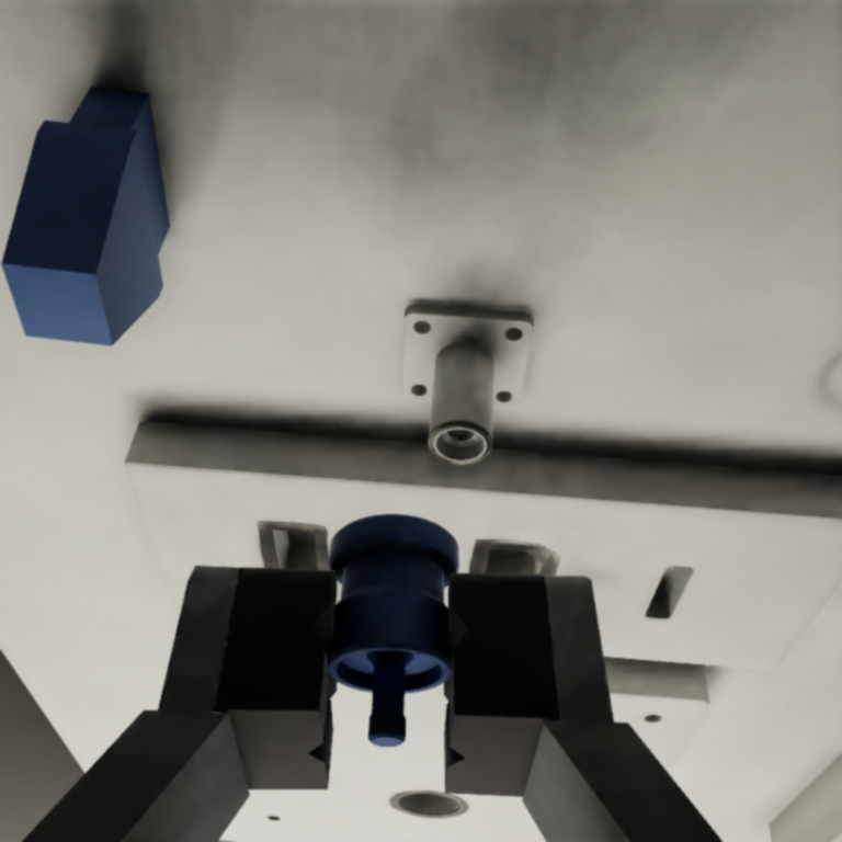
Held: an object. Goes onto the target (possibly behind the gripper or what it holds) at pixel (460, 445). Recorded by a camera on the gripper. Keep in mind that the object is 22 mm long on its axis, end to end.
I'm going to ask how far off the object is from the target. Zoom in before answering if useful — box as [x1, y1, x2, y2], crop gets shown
[140, 320, 640, 820]
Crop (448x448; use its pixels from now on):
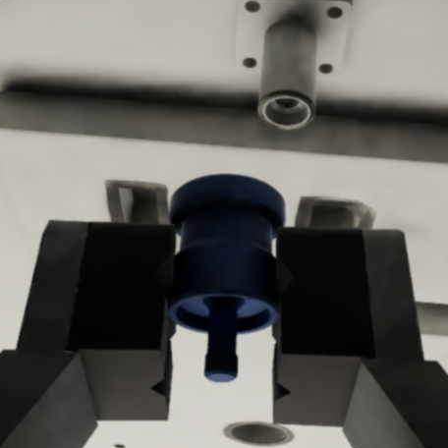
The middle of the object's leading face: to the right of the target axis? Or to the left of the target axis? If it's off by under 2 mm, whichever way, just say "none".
Left
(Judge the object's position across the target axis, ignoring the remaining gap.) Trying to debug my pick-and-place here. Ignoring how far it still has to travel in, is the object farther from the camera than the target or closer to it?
Closer
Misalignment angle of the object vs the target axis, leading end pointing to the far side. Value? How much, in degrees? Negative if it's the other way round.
-4
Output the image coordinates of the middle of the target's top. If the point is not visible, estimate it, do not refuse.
[286, 112]
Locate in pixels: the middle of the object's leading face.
[227, 201]
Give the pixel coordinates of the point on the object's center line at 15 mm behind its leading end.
[223, 314]
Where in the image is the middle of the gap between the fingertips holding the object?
[226, 242]
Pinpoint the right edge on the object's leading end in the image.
[285, 203]
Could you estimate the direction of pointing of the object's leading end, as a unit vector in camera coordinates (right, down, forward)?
[0.02, -0.79, 0.61]
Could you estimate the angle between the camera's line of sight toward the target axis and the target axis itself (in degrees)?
50°
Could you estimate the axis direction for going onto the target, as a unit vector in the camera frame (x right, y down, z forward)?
[0.07, -0.75, 0.66]
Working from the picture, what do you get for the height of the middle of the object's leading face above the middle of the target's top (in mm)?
17.3 mm
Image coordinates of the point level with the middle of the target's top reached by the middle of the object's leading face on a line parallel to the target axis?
[238, 99]
